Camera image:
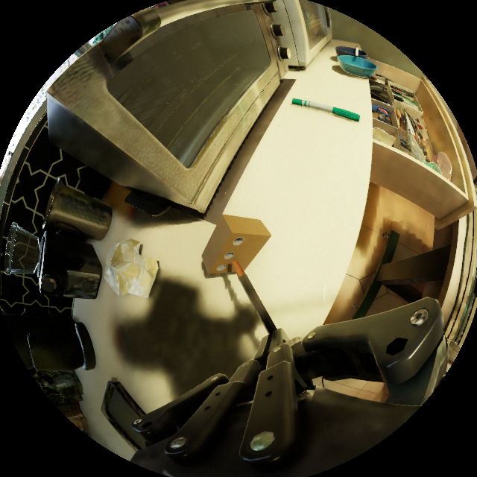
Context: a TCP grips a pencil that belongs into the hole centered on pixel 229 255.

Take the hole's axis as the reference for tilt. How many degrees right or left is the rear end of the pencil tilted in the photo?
2° right.
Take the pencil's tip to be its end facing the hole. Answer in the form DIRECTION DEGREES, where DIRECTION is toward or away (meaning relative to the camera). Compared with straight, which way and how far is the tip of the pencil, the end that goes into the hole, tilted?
toward 5
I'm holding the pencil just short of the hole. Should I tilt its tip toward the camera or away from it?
Away from the camera.
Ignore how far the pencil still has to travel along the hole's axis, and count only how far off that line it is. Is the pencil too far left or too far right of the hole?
right
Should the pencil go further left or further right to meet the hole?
left
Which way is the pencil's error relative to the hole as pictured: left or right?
Right
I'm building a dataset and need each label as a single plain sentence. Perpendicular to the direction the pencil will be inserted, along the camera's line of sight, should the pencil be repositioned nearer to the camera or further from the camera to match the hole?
It should be repositioned further from the camera.
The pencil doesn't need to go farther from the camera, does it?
Yes, it does.
